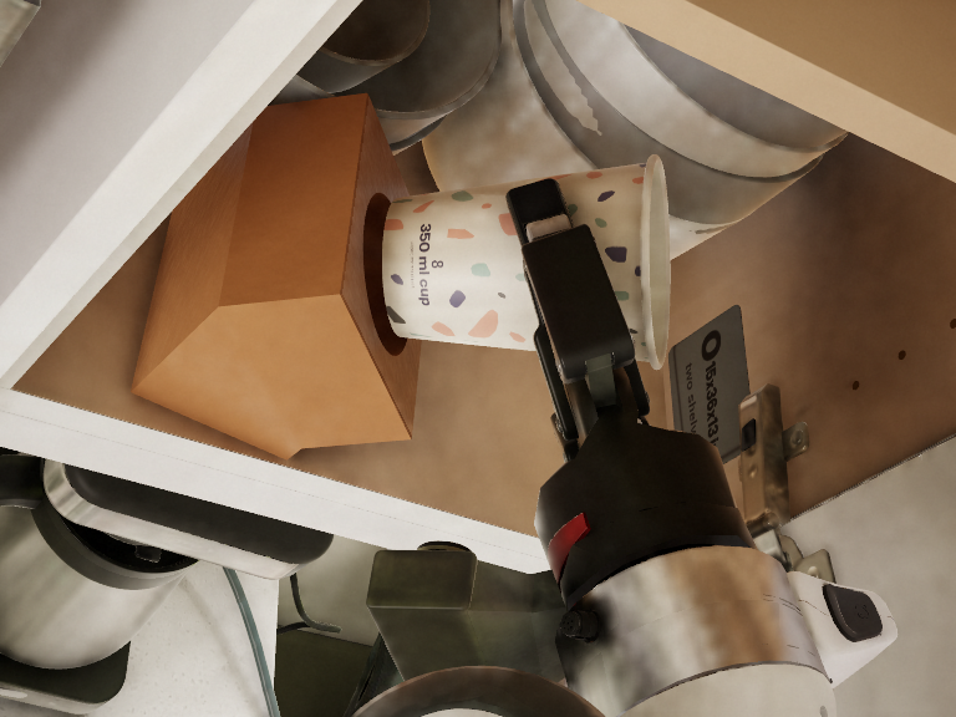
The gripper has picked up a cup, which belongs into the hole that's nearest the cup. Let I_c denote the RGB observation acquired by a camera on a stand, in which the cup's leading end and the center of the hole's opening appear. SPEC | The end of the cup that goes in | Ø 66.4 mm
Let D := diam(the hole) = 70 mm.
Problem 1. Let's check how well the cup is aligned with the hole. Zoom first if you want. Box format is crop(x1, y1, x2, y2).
crop(280, 10, 760, 490)
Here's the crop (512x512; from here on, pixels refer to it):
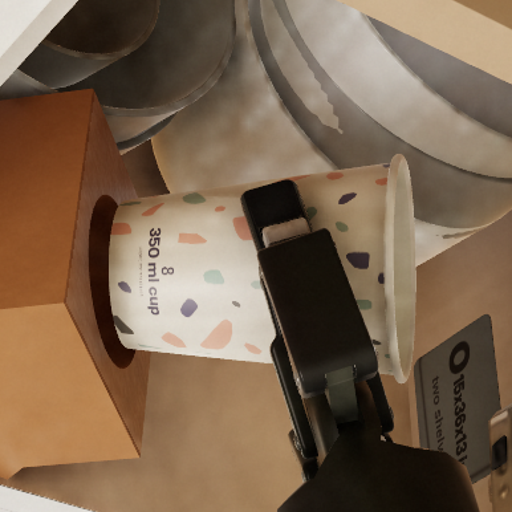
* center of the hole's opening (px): (115, 281)
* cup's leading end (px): (127, 274)
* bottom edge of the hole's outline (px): (124, 369)
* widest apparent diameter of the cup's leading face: 148 px
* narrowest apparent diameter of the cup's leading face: 36 px
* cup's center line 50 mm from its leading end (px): (250, 272)
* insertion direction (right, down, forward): [-0.97, 0.09, 0.23]
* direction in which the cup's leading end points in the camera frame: [-0.98, 0.01, 0.20]
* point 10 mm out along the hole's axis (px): (139, 279)
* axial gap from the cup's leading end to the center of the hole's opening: 5 mm
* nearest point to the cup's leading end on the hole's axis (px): (126, 280)
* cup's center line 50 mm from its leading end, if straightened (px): (249, 261)
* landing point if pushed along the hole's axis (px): (116, 275)
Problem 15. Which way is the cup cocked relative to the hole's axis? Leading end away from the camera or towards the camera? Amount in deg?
towards, 1.2°
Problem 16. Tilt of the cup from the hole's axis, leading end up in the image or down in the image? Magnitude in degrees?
up, 5.0°
